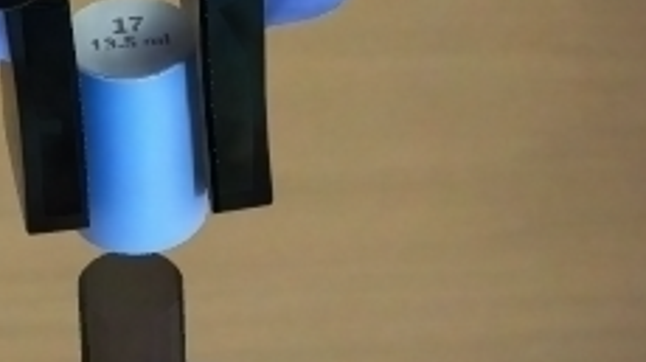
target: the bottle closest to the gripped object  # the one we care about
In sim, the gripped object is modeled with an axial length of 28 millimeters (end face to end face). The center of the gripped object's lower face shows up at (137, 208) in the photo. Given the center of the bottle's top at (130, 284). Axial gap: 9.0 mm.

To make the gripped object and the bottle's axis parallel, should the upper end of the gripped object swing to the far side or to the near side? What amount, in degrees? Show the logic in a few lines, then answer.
If it were straight, the gripped object would be seen about 48° from end-on
It's seen about 49° from end-on
Its upper end leans 49 - 48 = 1° to the far side, so its leading end points to the near side
Answer: near side, 1°
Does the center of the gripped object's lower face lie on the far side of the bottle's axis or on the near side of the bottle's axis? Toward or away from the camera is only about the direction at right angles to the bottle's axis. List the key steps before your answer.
Leading end at (137, 208), bottle at (130, 284)
Gap along the axis ≈ 9.0 mm
Pushed straight on, it lands at (139, 261)
Its miss has a component of 21.9 px to the far side
Scale that way ≈ 5.51 px/mm
Offset = 21.9 / 5.51 = 4.0 mm
Answer: far side
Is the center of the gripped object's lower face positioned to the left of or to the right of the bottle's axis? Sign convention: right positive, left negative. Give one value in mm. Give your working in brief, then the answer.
Leading end at (137, 208), bottle at (130, 284)
Gap along the axis ≈ 9.0 mm
Pushed straight on, it lands at (139, 261)
Its miss has a component of 10.6 px right
Scale that way ≈ 8.04 px/mm
Offset = 10.6 / 8.04 = 1.3 mm
Answer: 1.3
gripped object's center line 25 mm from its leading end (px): (130, 51)
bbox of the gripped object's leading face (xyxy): [68, 163, 207, 255]
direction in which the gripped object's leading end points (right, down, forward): [0.05, 0.76, 0.65]
